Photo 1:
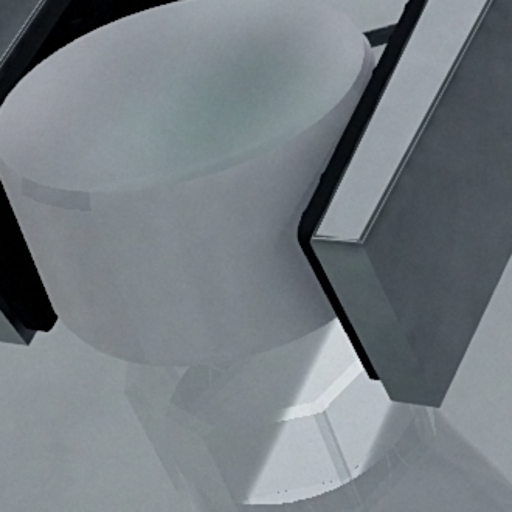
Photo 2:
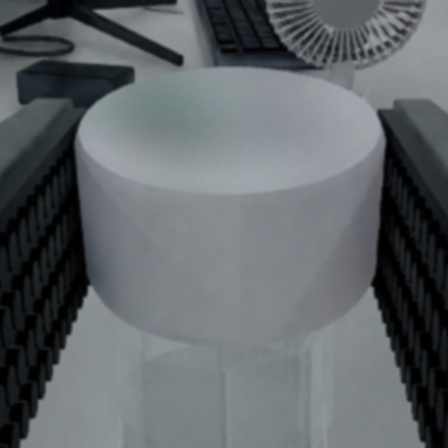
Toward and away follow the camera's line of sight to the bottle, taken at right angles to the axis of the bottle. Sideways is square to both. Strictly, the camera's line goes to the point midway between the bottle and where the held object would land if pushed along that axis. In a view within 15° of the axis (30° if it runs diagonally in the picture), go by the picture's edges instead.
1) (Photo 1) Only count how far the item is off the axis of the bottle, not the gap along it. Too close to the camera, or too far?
Too far.
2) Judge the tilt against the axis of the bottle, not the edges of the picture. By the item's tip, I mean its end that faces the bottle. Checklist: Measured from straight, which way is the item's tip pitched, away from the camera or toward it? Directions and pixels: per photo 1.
The tip is pitched 6° toward the camera.
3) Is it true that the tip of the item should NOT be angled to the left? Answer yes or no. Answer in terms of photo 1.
yes
